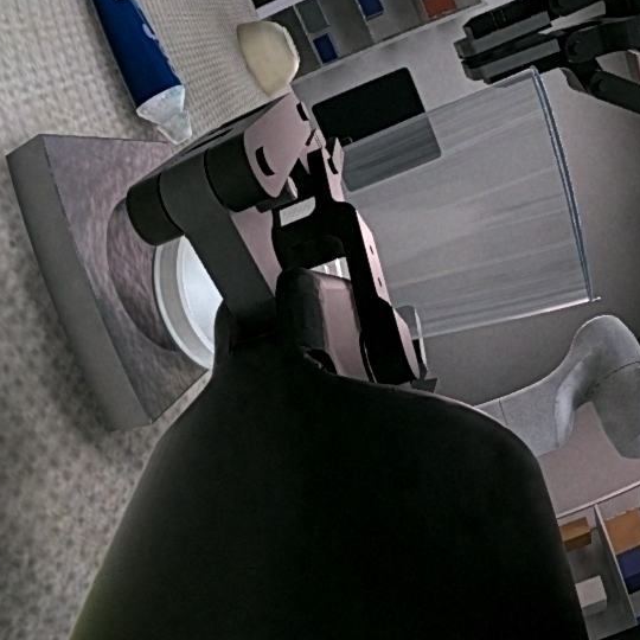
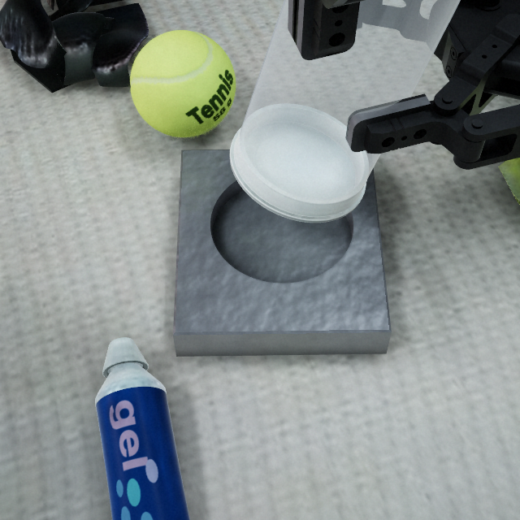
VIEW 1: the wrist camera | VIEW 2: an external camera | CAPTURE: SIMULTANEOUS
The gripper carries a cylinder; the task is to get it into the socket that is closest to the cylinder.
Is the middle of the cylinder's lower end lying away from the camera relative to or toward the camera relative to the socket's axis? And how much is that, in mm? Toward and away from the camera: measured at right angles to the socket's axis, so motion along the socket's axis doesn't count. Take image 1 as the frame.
Toward, 7.6 mm

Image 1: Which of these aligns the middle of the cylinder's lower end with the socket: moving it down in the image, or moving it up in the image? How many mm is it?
Up, 15.5 mm

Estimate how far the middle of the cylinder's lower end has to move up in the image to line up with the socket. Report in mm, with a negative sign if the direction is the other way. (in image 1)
15.5

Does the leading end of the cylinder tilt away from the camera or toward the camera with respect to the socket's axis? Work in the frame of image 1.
Away
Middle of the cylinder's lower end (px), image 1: (216, 286)
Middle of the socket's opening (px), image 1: (161, 271)
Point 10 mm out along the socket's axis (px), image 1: (178, 265)
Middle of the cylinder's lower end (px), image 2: (297, 168)
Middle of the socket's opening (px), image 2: (281, 222)
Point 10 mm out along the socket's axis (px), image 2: (282, 212)
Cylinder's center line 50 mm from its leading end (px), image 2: (327, 101)
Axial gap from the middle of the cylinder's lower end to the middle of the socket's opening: 29.8 mm
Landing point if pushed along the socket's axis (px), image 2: (296, 201)
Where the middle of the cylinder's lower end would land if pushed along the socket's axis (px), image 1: (165, 304)

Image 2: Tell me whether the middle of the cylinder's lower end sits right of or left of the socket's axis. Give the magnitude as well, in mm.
Right, 7.5 mm
